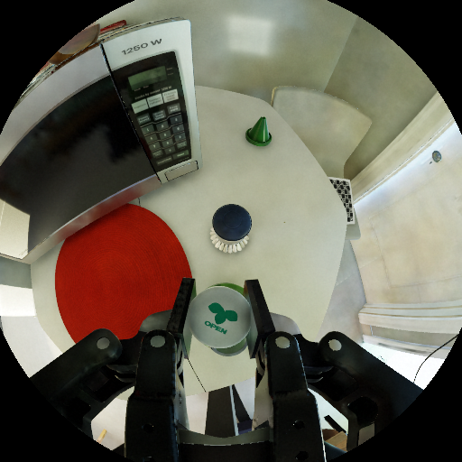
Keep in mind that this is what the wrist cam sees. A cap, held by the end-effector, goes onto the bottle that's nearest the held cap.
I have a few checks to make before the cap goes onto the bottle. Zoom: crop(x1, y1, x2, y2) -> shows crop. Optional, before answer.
crop(150, 220, 320, 390)
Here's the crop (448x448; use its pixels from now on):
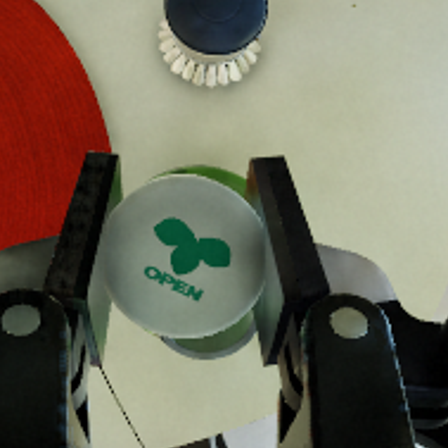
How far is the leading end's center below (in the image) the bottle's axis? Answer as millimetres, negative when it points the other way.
-17.1
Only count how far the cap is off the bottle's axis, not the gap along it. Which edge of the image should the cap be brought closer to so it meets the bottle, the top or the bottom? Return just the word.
bottom
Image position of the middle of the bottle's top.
x=207, y=311
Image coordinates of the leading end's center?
x=182, y=244
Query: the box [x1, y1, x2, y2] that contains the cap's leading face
[110, 173, 255, 312]
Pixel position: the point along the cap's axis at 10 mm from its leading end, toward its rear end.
x=183, y=253
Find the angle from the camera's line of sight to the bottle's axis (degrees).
19
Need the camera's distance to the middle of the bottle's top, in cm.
10.7 cm
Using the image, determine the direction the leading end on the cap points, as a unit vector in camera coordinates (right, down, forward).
[-0.08, 0.30, 0.95]
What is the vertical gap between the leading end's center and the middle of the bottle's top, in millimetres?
6.8
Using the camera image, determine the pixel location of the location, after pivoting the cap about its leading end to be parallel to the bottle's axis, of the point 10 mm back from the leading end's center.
x=182, y=253
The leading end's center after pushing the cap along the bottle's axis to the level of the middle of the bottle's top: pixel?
x=183, y=239
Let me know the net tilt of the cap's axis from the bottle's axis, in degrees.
1
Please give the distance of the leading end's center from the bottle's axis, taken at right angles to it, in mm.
17.9
